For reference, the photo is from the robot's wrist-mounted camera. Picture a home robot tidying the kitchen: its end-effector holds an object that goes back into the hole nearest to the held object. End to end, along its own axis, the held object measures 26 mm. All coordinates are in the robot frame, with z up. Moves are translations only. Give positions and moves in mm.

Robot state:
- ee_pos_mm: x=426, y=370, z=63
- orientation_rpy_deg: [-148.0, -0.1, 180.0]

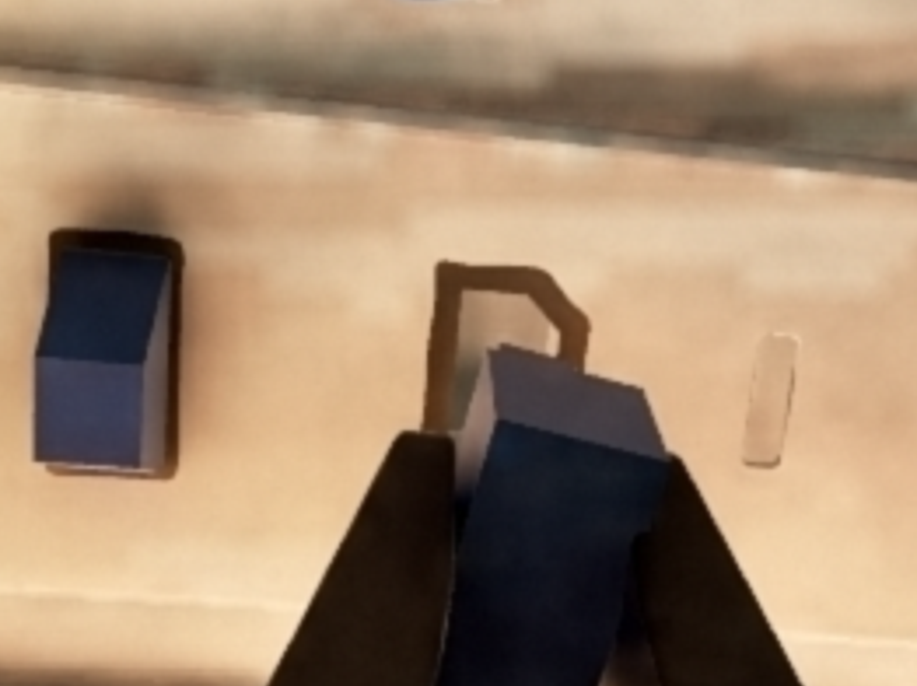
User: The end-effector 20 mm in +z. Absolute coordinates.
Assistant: x=426, y=370, z=83
